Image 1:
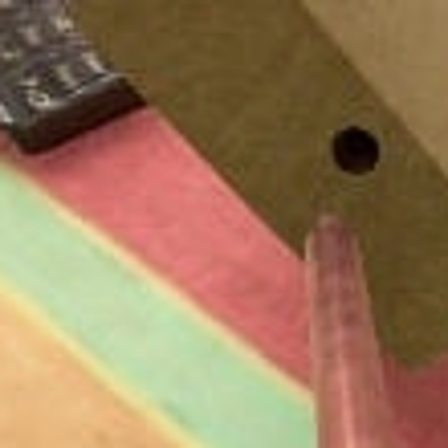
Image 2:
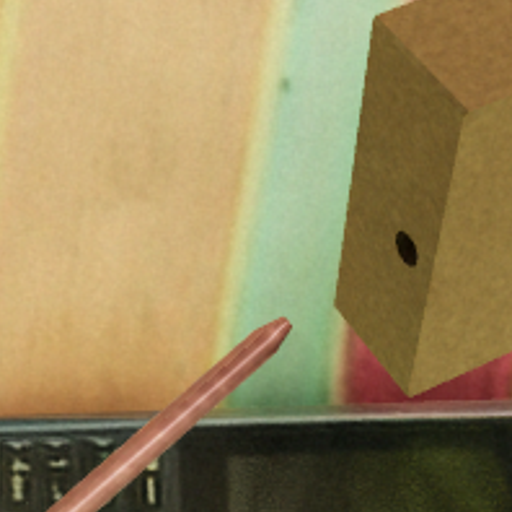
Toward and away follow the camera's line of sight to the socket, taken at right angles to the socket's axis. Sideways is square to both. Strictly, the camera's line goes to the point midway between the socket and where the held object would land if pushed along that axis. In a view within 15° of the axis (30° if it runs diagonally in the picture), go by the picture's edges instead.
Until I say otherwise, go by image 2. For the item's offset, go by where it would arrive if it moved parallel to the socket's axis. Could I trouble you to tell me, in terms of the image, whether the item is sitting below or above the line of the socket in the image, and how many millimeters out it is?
Below, 2.6 mm
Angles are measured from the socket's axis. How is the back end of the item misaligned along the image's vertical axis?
Tilted down
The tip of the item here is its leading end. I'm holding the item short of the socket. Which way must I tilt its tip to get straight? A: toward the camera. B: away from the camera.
A
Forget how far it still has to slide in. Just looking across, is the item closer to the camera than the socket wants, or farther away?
closer
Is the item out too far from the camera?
No
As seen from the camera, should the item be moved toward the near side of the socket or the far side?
far
